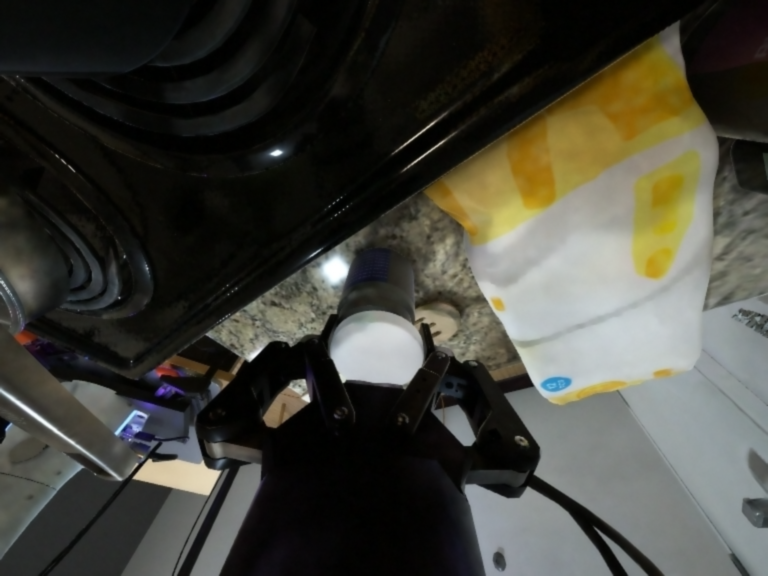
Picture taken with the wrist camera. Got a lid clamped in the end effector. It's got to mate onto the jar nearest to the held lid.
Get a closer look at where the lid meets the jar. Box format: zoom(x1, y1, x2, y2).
zoom(310, 260, 460, 410)
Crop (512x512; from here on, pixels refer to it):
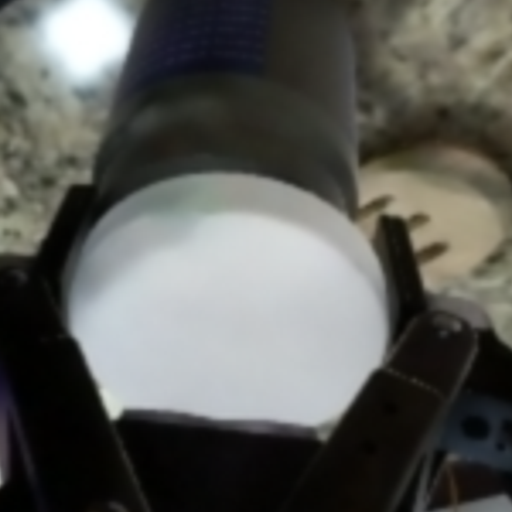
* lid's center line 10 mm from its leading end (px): (226, 332)
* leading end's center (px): (230, 297)
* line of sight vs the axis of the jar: 49°
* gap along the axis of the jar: 11.3 mm
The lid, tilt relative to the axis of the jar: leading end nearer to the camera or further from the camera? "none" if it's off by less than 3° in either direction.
further
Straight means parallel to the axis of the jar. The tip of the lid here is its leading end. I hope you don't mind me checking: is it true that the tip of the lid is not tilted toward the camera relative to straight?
Yes
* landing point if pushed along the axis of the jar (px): (235, 256)
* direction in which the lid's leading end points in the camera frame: [0.06, -0.51, 0.86]
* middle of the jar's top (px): (217, 253)
